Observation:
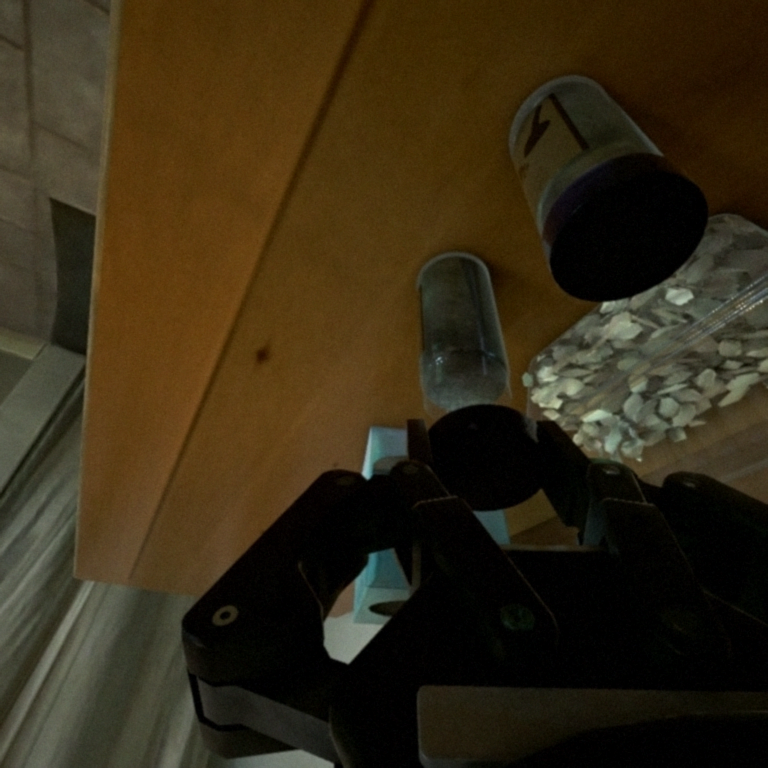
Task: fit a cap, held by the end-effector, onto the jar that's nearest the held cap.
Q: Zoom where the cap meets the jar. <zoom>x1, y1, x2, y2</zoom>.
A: <zoom>350, 260, 610, 520</zoom>
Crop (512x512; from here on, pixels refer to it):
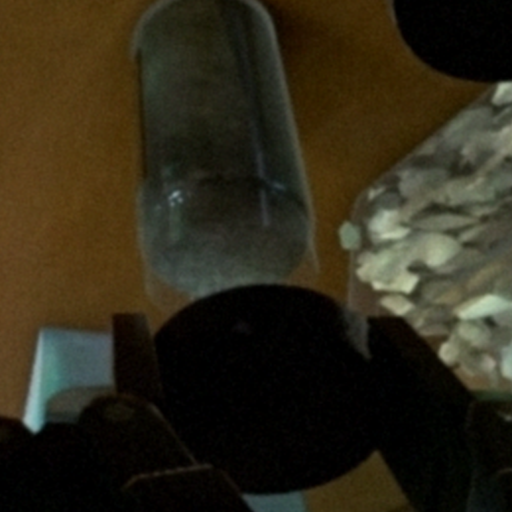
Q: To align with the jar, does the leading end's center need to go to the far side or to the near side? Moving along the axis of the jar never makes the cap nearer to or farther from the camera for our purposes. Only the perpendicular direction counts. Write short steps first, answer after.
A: Leading end at (258, 370), jar at (227, 252)
Gap along the axis ≈ 41.0 mm
Pushed straight on, it lands at (236, 213)
Its miss has a component of 38.0 px to the near side
Scale that way ≈ 2.8 px/mm
Offset = 38.0 / 2.8 = 13.6 mm
=> Far side
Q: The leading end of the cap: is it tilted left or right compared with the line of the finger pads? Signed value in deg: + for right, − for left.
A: 3
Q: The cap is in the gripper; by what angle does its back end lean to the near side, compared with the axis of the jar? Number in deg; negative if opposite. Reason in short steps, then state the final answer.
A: Leading end at (258, 370)
10 mm back along its center line: (264, 409)
If it were straight, that would be at (265, 416)
The difference has a component of 5.8 px to the near side
At about 2.64 px/mm, that's 5.8 / 2.64 = 2.2 mm
Its back end leans asin(2.2 / 10) = 13° that way, so its leading end points to the far side
=> 13
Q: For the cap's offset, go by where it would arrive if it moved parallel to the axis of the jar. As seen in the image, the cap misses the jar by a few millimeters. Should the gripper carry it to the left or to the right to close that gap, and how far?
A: To the left, 3.3 mm
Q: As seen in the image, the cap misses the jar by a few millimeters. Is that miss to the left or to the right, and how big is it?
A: To the right, 3.3 mm
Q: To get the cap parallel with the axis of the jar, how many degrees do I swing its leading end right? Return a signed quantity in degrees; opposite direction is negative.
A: 0
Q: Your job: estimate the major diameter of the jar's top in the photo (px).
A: 156
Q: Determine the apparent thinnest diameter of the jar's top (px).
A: 96
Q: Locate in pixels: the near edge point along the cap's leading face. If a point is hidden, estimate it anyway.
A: (248, 283)
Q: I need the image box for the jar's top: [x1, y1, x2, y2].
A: [151, 201, 306, 298]
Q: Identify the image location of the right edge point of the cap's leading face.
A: (378, 358)
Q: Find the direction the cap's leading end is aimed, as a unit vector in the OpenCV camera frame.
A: [0.07, -0.61, 0.79]
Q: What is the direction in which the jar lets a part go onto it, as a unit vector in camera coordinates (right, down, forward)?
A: [0.02, -0.77, 0.64]
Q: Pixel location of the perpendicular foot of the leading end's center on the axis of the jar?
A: (246, 406)
